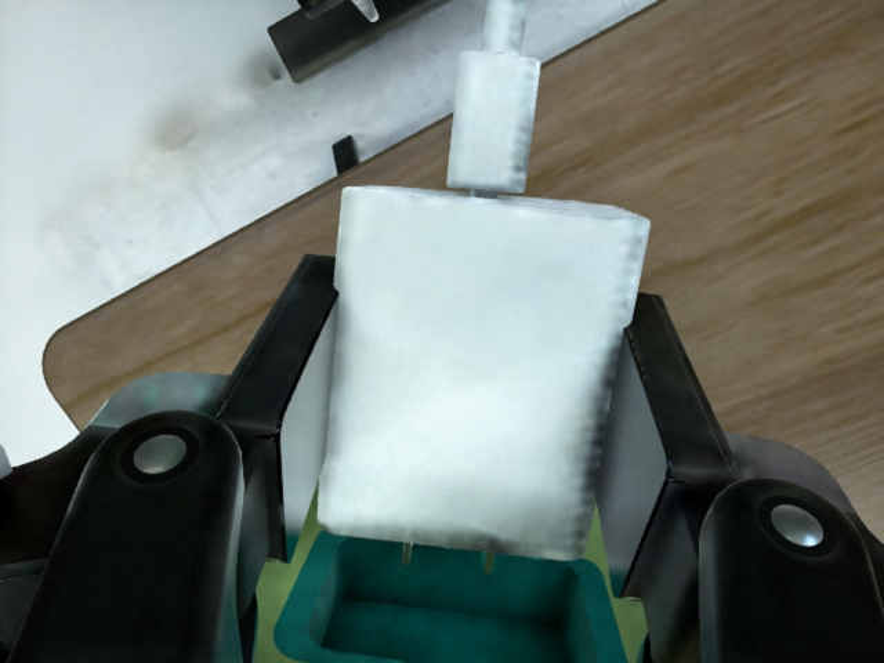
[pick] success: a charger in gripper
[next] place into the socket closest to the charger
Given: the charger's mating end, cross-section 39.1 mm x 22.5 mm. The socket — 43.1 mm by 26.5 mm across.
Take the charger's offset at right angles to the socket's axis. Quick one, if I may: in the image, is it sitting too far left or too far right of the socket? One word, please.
left
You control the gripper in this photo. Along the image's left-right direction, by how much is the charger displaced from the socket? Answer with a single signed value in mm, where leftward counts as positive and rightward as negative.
+2.4 mm
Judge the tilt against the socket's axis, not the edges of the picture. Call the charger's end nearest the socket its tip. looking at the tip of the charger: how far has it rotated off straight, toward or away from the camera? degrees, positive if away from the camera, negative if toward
-4°
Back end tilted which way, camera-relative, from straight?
Away from the camera.
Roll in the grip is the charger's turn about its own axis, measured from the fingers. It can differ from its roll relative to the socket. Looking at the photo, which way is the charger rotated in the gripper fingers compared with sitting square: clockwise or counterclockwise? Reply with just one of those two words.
counterclockwise
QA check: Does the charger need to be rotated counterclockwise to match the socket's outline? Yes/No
No
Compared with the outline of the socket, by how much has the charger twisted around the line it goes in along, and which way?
Anticlockwise, 2°.
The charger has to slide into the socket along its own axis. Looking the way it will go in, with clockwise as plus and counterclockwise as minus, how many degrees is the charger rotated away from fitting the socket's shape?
-2°
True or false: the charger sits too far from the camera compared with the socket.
True
